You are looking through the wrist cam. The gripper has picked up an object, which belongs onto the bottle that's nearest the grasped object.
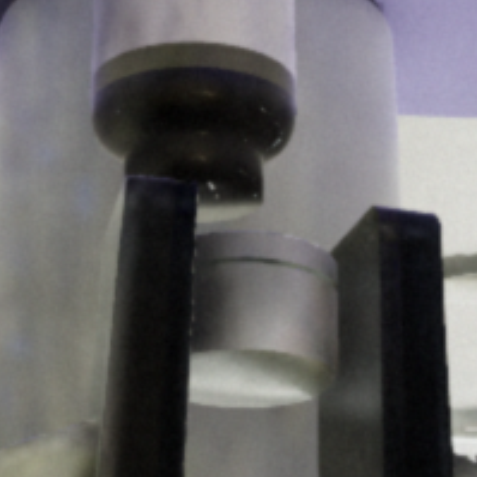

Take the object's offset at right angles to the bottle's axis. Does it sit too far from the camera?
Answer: Yes.

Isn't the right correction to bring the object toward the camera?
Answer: Yes

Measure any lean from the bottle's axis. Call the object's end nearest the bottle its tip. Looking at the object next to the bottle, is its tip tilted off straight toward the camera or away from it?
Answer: Its tip is tilted off away from the camera.

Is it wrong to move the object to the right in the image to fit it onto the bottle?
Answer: Yes

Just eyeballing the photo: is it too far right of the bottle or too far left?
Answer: It's too far right.

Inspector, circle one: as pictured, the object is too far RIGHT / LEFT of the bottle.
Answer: Right
